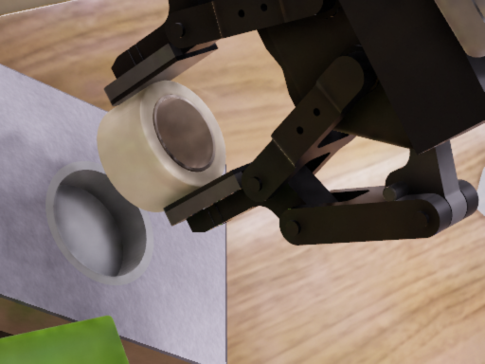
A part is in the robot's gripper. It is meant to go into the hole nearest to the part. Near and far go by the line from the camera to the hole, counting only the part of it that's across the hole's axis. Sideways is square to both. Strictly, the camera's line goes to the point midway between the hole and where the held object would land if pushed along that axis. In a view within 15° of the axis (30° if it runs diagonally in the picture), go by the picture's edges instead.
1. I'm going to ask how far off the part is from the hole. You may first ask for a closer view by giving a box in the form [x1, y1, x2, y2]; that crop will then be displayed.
[0, 40, 270, 310]
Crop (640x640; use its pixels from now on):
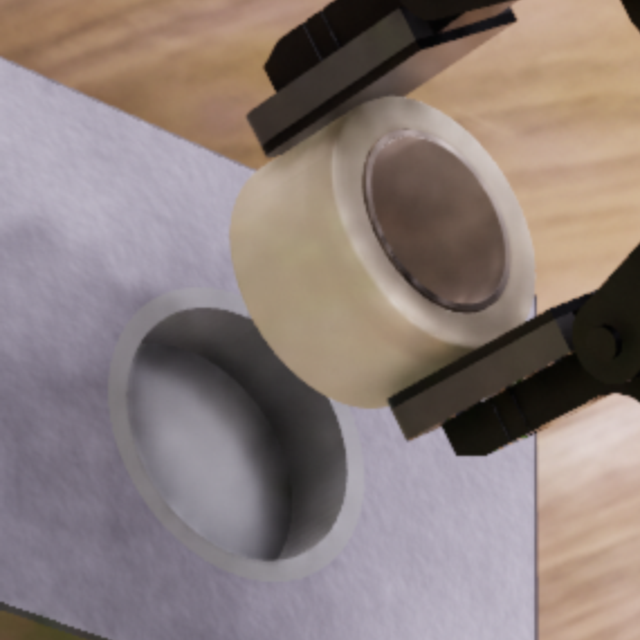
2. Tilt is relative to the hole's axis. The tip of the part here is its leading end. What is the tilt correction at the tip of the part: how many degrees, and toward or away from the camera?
4° away from the camera
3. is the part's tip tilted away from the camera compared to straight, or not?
no
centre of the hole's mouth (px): (239, 432)
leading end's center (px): (330, 285)
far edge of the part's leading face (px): (400, 241)
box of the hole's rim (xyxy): [126, 307, 347, 560]
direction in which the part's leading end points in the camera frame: [-0.71, 0.40, 0.58]
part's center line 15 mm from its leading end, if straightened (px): (395, 243)
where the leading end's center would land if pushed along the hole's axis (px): (216, 360)
